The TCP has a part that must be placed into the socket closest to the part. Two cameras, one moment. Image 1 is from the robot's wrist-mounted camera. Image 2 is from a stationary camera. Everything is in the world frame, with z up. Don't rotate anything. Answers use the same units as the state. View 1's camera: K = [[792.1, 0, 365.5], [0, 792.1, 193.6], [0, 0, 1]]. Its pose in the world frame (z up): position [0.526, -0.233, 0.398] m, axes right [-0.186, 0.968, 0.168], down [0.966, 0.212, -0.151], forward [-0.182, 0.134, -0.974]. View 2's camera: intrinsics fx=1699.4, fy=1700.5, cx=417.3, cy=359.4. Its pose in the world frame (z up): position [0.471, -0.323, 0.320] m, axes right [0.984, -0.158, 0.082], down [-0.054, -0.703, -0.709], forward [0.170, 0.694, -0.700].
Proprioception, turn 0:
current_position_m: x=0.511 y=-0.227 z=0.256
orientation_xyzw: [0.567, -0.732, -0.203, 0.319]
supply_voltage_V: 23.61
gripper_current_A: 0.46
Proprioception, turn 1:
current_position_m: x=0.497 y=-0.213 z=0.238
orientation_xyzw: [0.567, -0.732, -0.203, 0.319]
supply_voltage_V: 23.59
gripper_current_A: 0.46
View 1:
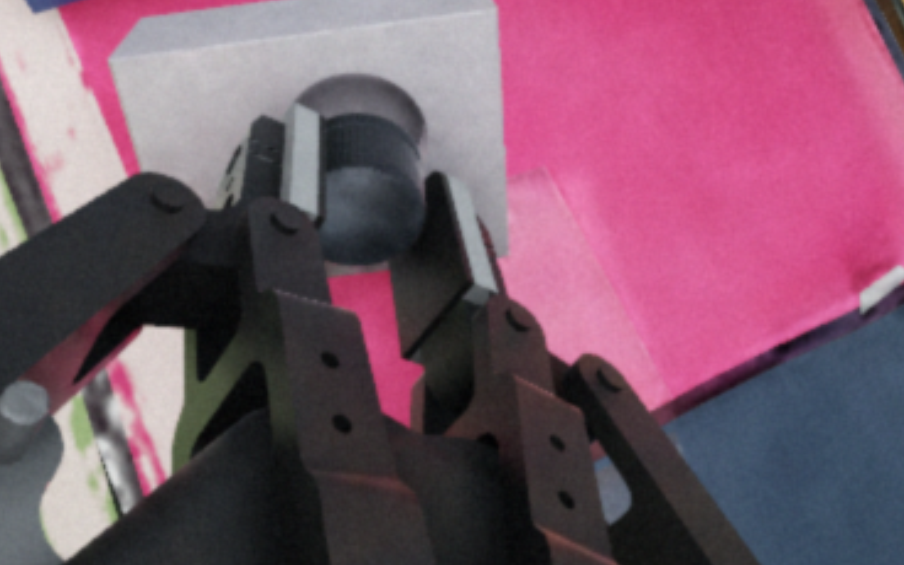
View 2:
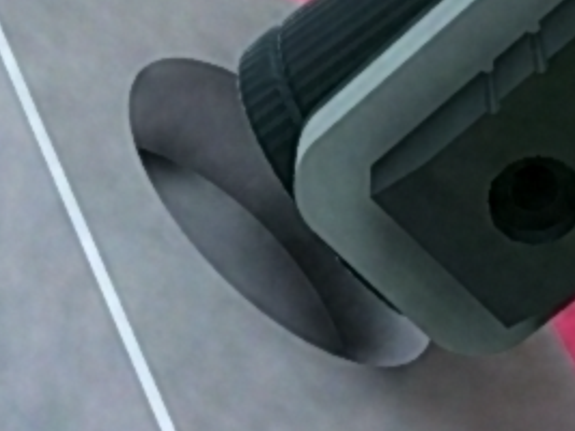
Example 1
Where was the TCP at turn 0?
x=0.511 y=-0.227 z=0.256
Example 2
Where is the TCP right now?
x=0.497 y=-0.213 z=0.238
